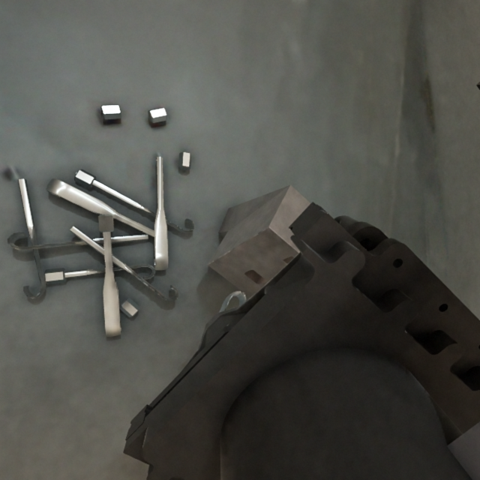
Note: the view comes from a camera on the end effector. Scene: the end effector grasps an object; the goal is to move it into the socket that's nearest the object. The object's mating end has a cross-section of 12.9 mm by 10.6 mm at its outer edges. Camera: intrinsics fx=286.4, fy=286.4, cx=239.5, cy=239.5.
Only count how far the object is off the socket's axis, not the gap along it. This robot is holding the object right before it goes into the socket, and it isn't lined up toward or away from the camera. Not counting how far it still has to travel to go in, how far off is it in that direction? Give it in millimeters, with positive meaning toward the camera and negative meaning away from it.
+5.0 mm
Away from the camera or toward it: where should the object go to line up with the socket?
Away from it
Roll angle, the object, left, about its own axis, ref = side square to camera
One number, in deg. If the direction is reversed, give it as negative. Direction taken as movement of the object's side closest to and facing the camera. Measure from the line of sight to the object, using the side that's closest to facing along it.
-12
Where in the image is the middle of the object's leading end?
(240, 293)
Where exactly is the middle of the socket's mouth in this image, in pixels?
(255, 277)
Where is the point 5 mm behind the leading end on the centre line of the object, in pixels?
(236, 299)
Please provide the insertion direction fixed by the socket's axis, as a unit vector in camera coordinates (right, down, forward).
[0.42, -0.72, 0.55]
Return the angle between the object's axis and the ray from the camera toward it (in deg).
69
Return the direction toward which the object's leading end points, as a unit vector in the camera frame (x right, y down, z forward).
[0.43, -0.75, 0.50]
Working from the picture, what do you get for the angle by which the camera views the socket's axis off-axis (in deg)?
61
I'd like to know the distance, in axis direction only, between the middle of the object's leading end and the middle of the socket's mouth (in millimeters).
19.1
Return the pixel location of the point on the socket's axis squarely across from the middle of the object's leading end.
(244, 298)
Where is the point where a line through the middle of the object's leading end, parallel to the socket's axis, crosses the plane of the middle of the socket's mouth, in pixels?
(251, 271)
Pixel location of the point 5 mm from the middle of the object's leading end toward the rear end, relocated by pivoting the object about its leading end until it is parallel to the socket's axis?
(237, 299)
